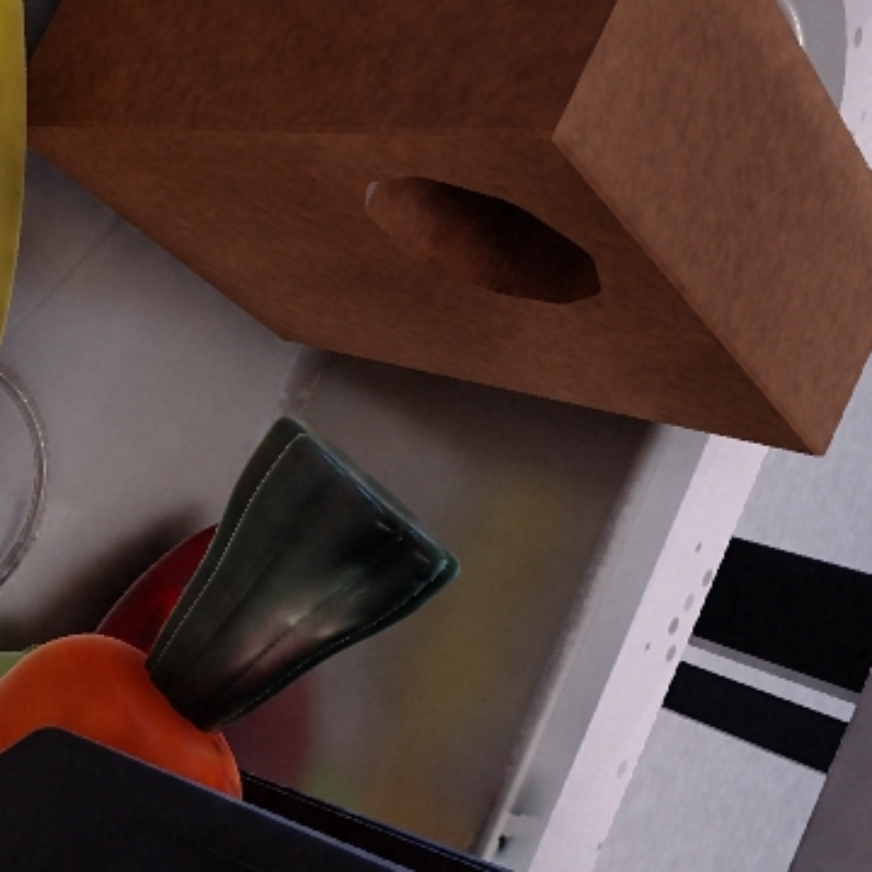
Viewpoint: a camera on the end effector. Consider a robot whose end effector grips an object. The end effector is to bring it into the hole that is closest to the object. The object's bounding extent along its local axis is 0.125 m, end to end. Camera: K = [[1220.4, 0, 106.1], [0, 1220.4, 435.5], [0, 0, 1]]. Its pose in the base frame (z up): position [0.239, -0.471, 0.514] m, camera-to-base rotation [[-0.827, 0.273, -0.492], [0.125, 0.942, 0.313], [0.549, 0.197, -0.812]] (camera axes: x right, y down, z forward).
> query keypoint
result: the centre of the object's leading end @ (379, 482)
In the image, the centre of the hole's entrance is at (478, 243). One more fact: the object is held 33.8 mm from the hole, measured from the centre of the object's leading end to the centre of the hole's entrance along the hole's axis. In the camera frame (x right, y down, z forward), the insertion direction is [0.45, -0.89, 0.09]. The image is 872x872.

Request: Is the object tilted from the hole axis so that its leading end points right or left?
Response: right

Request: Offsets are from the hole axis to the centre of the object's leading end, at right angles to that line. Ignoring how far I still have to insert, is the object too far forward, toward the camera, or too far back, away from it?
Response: It's too far forward.

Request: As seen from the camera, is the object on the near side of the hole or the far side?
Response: near

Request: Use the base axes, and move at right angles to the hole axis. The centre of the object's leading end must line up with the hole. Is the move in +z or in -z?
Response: -z

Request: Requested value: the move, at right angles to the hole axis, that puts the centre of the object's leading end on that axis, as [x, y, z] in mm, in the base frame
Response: [-10.2, 8.9, -14.6]

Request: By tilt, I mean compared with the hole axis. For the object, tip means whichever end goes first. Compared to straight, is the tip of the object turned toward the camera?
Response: Yes

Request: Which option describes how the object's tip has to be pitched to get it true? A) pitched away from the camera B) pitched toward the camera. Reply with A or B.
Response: A

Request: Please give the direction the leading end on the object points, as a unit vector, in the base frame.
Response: [-0.69, -0.64, 0.34]

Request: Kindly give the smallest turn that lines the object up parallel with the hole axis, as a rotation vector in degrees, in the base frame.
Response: [15, -13, 6]
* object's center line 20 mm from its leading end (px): (240, 623)
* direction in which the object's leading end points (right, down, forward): [0.68, -0.72, -0.14]
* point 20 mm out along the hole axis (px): (405, 393)
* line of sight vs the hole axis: 70°
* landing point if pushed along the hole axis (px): (522, 186)
